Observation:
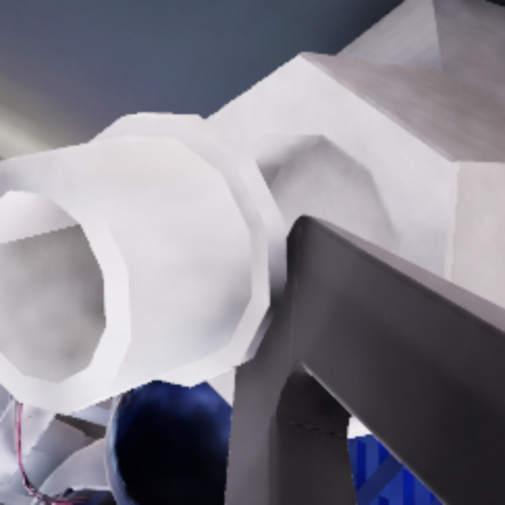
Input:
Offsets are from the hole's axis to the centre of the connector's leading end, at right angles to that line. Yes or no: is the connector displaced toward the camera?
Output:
Yes
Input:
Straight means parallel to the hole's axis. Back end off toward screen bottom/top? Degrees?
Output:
Toward screen bottom, 9.6°
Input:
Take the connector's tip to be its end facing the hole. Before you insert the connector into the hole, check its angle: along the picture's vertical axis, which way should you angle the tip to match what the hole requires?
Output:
Down
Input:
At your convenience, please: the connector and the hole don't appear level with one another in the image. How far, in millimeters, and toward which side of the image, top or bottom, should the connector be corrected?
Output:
Toward the bottom, 1 mm
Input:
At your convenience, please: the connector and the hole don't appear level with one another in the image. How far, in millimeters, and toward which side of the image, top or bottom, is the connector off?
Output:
Toward the top, 1 mm
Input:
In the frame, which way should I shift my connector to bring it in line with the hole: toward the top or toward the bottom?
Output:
bottom
